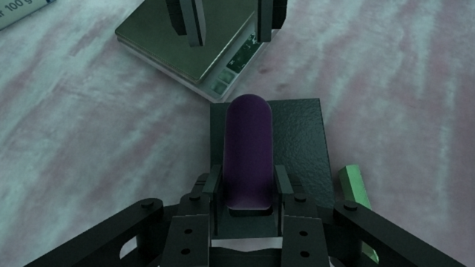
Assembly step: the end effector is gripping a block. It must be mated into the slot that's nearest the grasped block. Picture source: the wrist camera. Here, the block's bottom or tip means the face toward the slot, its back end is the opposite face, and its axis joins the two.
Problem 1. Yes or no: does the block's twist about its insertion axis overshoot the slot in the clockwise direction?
Yes

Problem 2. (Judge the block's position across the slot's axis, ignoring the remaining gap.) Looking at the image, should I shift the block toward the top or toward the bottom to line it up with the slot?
Shift it toward the bottom of the image.

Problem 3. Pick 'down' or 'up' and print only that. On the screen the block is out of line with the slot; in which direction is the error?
up
